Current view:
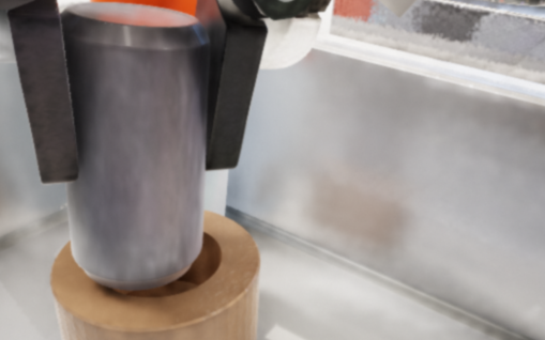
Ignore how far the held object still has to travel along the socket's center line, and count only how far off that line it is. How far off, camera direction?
2 mm too close to the camera.
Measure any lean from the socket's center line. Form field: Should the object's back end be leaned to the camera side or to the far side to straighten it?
The back end should be leaned 2° to the camera side.
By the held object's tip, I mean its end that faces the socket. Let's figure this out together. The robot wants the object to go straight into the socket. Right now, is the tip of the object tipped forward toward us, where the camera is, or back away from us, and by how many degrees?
Forward toward us, 2 degrees.
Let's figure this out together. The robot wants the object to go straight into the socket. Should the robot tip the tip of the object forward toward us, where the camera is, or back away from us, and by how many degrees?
Back away from us, 2 degrees.
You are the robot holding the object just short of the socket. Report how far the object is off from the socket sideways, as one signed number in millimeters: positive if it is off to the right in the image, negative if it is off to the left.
-5 mm
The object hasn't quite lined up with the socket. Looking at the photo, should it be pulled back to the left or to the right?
It should be pulled back to the right.
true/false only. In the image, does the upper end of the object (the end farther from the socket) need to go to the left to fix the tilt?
true
